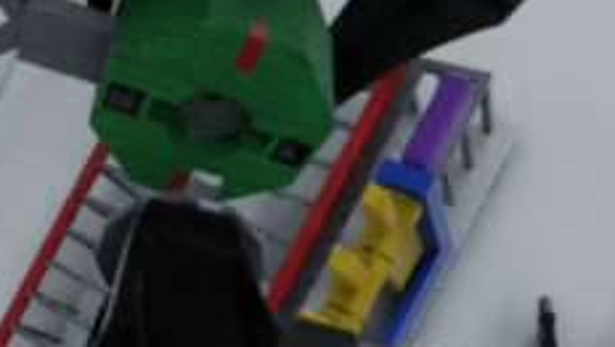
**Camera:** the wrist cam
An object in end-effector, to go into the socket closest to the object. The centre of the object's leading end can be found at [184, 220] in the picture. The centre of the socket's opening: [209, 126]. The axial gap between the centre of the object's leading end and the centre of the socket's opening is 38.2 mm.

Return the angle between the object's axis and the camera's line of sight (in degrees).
43

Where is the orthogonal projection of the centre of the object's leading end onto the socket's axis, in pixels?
[200, 232]

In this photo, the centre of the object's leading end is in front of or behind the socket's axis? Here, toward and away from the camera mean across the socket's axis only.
in front

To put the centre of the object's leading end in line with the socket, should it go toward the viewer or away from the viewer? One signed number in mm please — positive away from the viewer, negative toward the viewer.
4.3

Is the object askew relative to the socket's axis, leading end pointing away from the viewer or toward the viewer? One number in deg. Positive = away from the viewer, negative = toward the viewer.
10

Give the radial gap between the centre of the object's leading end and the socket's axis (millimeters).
6.2

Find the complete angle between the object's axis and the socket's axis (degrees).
10
